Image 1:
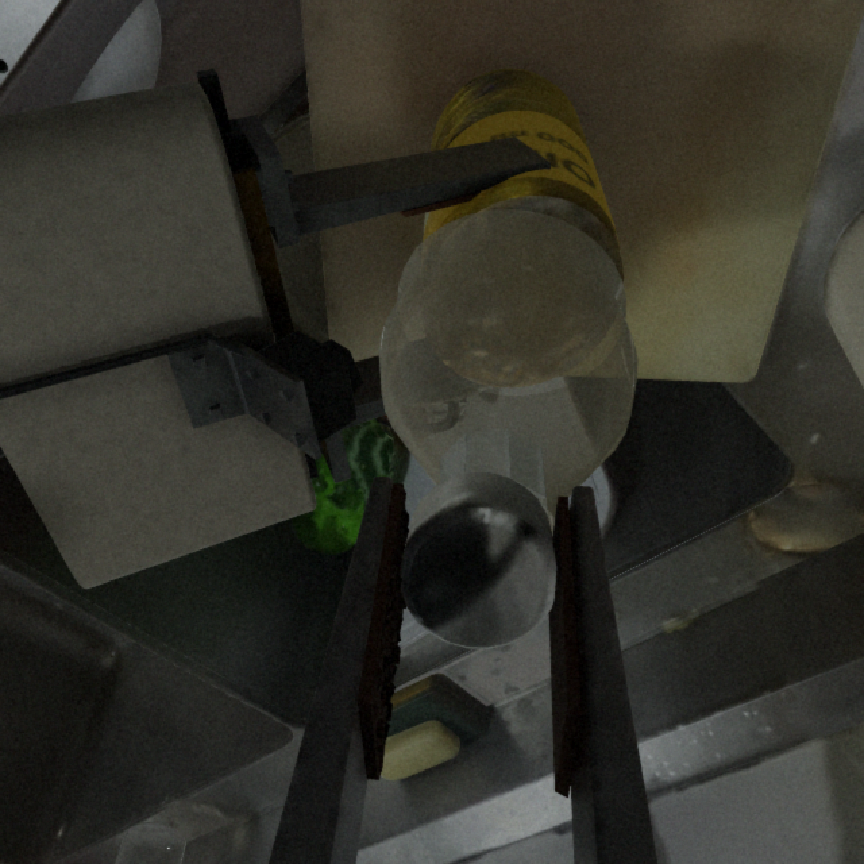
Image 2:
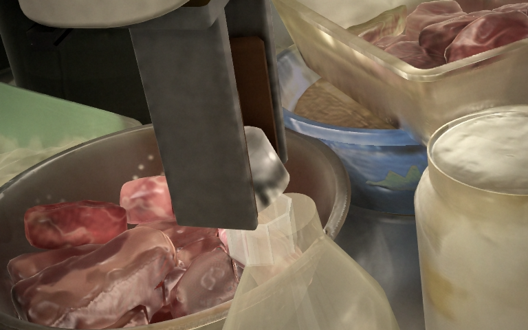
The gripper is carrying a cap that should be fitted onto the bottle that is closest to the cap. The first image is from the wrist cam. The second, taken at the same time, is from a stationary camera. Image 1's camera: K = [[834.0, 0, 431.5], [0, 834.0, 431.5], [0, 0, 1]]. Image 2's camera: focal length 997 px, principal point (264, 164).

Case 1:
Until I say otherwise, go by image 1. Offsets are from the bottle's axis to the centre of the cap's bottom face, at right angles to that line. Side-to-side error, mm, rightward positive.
-3.0 mm
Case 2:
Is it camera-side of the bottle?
Yes.
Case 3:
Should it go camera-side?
No.
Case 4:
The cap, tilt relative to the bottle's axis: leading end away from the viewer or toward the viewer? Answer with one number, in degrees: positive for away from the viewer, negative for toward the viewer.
22
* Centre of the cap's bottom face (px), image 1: (479, 539)
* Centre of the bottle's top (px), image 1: (493, 518)
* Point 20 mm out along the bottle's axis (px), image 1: (494, 591)
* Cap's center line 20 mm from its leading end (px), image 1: (478, 585)
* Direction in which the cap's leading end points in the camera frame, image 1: [0.07, -0.31, 0.95]
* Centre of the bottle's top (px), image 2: (257, 207)
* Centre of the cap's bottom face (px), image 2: (250, 196)
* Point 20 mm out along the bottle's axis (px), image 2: (249, 157)
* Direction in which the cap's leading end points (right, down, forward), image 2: [0.48, 0.79, 0.38]
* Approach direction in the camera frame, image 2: [0.13, 0.85, 0.51]
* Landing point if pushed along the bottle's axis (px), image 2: (253, 212)
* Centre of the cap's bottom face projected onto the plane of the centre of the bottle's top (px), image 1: (480, 516)
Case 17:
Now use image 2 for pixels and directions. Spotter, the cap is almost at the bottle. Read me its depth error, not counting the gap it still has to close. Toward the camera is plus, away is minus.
+2.6 mm
